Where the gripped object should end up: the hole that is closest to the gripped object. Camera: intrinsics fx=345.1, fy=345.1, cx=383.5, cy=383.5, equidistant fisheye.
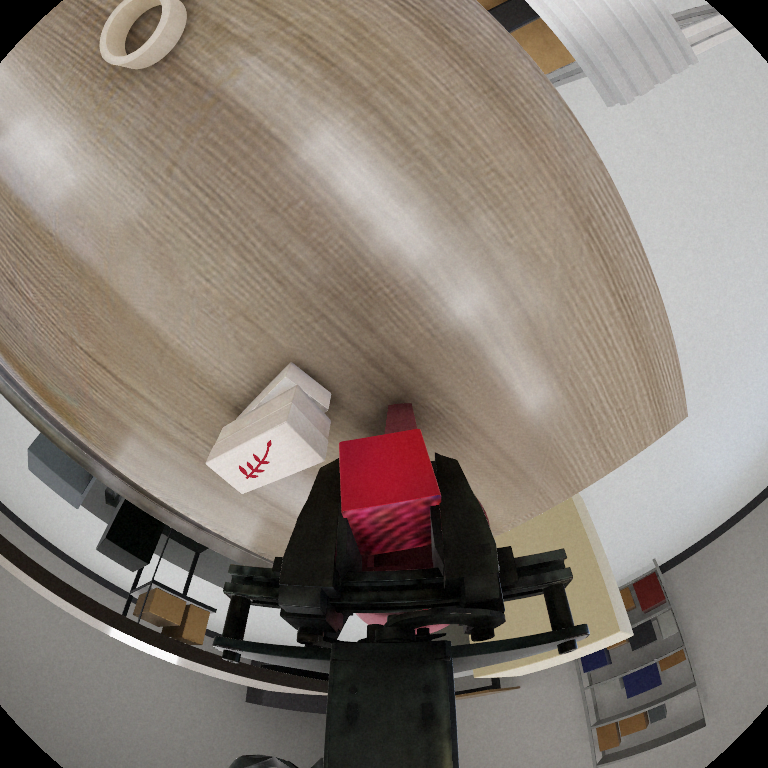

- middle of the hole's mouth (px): [405, 531]
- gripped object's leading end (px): [393, 517]
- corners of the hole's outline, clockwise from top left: [369, 503], [438, 498], [445, 562], [367, 566]
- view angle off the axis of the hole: 30°
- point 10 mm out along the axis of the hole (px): [403, 518]
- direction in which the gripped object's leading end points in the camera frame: [0.11, 0.83, 0.55]
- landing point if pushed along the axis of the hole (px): [396, 533]
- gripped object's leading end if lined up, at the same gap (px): [403, 514]
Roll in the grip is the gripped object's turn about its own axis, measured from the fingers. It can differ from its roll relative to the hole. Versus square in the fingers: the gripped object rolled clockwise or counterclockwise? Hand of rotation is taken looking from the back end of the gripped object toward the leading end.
counterclockwise
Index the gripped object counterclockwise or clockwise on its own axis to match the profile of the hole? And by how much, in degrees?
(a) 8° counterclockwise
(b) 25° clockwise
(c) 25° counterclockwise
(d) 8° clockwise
d
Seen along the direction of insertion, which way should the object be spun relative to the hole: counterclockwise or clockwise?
It should be spun clockwise.
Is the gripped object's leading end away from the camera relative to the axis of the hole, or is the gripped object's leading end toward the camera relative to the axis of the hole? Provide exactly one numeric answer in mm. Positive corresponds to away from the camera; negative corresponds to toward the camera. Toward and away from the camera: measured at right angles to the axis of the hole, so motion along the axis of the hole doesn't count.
-0.5
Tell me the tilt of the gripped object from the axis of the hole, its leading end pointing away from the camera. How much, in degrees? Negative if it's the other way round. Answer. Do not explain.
-1
